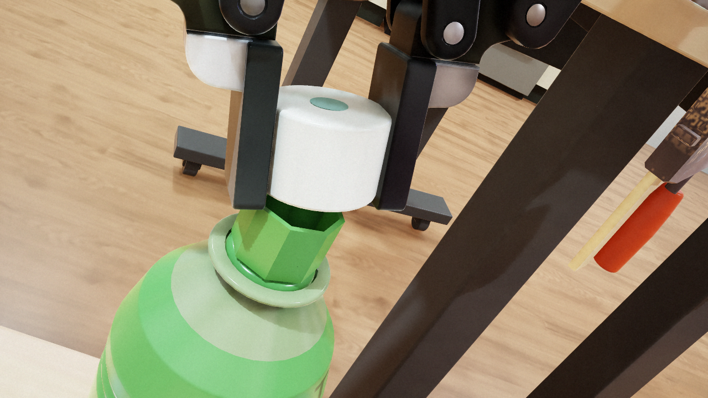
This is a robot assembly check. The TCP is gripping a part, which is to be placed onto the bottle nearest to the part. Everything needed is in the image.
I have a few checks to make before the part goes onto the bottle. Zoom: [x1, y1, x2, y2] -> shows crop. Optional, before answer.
[220, 70, 450, 300]
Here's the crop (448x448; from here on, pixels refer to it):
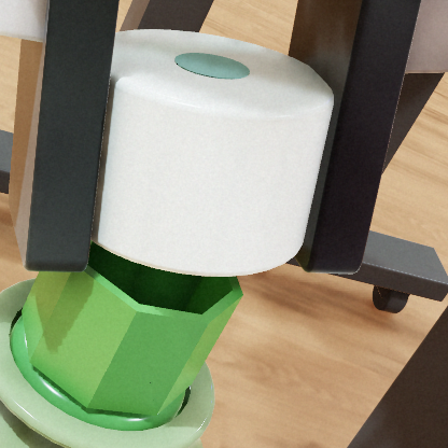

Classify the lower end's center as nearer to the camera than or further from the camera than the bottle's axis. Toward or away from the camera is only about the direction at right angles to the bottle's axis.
Further

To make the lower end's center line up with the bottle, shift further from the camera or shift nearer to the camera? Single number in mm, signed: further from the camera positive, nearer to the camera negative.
-2

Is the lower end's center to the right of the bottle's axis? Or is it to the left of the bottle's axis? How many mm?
Right, 2 mm

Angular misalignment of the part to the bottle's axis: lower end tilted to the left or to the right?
Right

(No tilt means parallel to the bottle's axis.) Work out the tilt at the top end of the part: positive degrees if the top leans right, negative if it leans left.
-16°

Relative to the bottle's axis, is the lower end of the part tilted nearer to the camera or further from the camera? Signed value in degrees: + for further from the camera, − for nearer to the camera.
-6

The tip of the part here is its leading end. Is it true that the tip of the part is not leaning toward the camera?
No

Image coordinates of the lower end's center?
(186, 222)

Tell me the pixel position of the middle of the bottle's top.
(154, 255)

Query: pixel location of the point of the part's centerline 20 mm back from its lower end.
(211, 70)

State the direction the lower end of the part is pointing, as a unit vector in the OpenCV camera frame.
[-0.18, 0.89, 0.43]

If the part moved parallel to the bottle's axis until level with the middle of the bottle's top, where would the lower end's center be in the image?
(170, 251)

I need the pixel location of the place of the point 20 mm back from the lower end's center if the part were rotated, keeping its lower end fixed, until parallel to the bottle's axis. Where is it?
(253, 92)
